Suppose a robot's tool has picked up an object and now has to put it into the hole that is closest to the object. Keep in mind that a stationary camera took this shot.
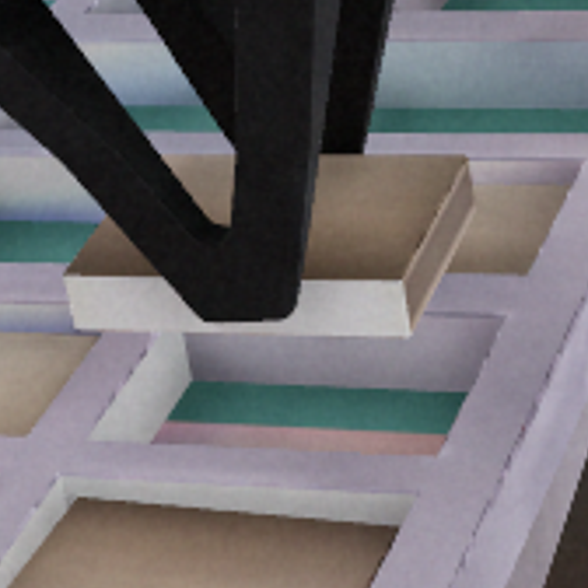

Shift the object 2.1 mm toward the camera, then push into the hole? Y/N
No. That move goes the wrong way. Shift the object 2.1 mm away from the camera. Then guide it straight in.
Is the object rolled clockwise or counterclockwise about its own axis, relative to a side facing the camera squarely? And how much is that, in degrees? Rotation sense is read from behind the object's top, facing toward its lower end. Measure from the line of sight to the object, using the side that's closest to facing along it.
24 degrees clockwise
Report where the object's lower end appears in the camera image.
[279, 270]
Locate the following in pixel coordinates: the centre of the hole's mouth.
[298, 377]
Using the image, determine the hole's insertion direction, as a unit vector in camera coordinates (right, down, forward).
[0.14, 0.87, 0.47]
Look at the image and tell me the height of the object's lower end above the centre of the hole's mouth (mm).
20.1
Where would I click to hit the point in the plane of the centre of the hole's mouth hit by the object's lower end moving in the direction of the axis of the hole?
[299, 384]
